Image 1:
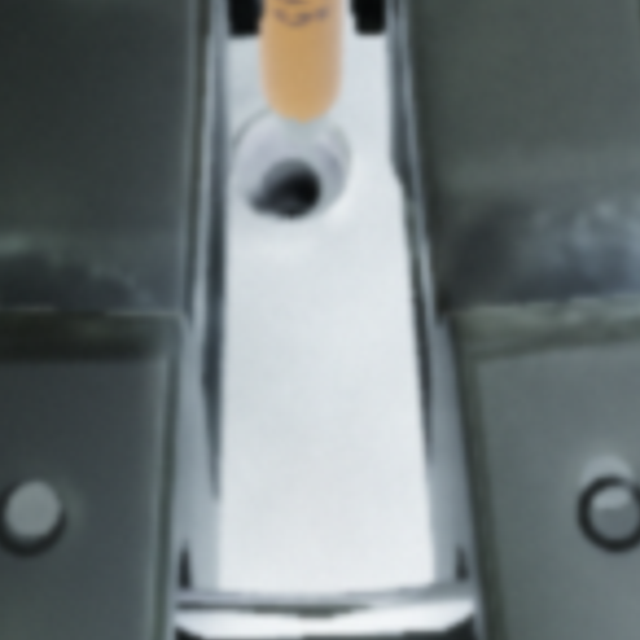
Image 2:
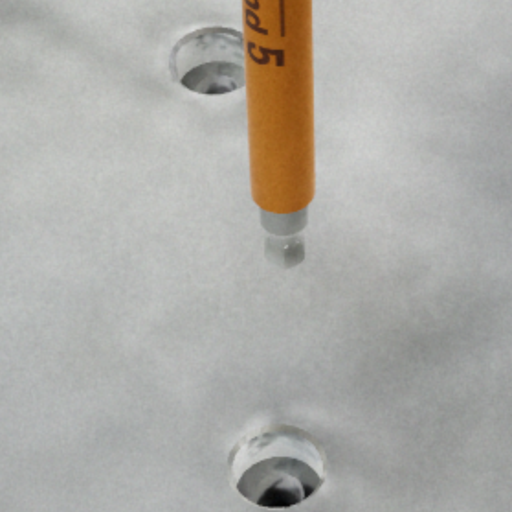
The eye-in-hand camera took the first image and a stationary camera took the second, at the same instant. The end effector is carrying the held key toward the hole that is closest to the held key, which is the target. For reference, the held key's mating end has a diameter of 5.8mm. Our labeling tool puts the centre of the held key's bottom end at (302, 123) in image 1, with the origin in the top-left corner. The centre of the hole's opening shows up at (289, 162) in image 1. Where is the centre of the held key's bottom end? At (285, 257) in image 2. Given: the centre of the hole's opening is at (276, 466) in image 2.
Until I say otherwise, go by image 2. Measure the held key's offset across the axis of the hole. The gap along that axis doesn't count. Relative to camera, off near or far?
Far
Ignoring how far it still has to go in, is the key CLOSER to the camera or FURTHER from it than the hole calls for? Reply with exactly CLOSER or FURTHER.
FURTHER
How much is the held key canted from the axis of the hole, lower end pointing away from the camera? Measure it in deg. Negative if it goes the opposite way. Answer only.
-5
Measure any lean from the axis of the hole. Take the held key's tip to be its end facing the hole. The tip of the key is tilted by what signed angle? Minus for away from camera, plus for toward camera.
+5°
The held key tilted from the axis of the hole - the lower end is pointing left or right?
left
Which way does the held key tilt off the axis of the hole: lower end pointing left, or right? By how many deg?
left, 2 degrees
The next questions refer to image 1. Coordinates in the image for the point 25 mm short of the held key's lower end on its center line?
(300, 23)
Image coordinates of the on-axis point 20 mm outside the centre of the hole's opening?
(285, 77)
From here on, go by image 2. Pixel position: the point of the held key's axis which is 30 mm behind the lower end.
(279, 73)
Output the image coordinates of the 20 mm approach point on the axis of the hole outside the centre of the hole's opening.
(268, 376)
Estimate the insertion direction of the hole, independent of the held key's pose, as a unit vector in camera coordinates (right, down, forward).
[0.03, 0.53, 0.85]
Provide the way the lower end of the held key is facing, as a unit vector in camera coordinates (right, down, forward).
[0.00, 0.60, 0.80]
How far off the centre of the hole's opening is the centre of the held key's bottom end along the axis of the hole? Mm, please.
31 mm
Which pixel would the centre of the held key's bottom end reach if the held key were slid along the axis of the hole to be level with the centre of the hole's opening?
(296, 404)
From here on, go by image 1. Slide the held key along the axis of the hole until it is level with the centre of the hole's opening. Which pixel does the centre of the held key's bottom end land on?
(308, 254)
